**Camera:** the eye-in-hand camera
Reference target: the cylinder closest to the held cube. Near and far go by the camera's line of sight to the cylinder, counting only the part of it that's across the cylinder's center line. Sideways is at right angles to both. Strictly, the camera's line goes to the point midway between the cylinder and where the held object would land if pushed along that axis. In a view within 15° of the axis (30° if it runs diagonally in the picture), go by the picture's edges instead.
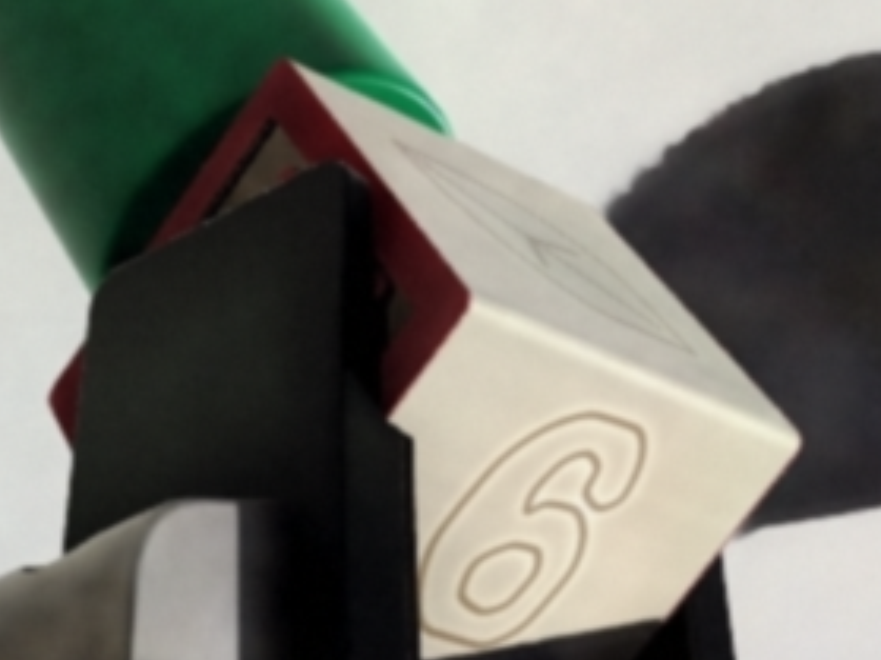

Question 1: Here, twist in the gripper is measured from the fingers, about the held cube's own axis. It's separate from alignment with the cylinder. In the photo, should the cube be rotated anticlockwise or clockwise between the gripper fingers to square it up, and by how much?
It should be rotated 10° clockwise between the fingers.
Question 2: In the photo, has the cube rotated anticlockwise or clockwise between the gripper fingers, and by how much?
It has rotated 10° anticlockwise between the fingers.
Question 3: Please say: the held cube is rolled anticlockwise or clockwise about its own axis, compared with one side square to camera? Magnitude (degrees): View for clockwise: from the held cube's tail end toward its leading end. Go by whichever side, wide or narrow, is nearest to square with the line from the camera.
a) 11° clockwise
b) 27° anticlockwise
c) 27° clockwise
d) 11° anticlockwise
b
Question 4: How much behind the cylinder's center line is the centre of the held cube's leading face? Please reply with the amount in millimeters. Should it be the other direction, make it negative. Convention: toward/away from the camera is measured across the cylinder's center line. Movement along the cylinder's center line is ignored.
0.5
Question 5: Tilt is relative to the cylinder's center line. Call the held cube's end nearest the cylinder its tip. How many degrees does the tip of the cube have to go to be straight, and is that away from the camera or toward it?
7°, toward the camera
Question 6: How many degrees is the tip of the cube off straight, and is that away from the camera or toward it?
7°, away from the camera
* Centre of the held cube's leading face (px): (326, 292)
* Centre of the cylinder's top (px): (288, 236)
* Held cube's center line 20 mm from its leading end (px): (440, 462)
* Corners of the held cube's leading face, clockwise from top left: (276, 48), (588, 200), (369, 501), (42, 392)
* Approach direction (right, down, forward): [-0.45, -0.56, 0.70]
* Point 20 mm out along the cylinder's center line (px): (408, 417)
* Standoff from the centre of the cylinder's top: 6.2 mm
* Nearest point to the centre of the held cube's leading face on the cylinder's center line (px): (322, 288)
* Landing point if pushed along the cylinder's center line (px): (291, 240)
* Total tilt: 7°
